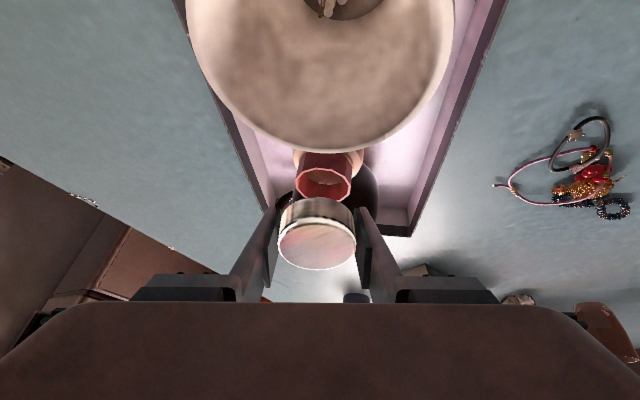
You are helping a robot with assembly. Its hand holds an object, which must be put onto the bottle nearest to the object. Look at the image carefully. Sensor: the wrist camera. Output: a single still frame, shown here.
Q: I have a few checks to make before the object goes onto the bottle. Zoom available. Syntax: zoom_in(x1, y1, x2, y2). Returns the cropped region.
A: zoom_in(210, 140, 370, 300)
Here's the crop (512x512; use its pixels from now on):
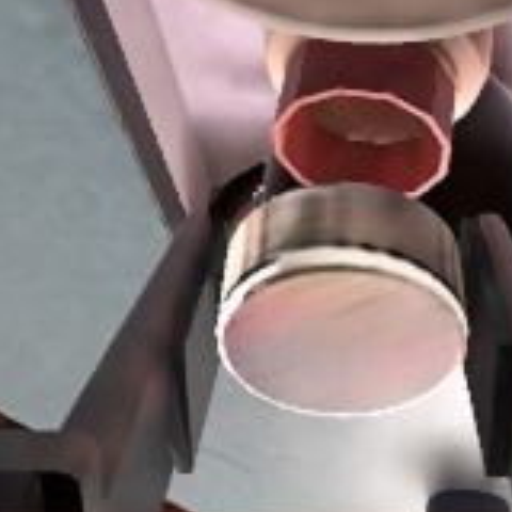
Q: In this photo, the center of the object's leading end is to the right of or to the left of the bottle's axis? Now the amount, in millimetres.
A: Right, 0.3 mm
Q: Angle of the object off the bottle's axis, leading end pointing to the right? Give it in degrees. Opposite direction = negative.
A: -6
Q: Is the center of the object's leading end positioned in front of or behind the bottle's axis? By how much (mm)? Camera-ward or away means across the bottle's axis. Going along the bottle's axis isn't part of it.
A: In front, 0.5 mm
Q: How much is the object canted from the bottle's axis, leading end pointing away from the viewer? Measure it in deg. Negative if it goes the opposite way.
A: +11
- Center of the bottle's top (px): (360, 150)
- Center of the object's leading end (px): (343, 263)
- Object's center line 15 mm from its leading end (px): (342, 330)
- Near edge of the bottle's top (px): (369, 90)
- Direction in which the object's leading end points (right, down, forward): [0.01, -0.69, 0.73]
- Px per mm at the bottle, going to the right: 5.1
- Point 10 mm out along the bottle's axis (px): (353, 191)
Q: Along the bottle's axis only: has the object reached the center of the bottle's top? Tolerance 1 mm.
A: No
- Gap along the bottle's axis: 26.0 mm
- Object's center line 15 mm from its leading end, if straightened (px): (331, 338)
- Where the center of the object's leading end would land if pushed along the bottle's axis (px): (362, 149)
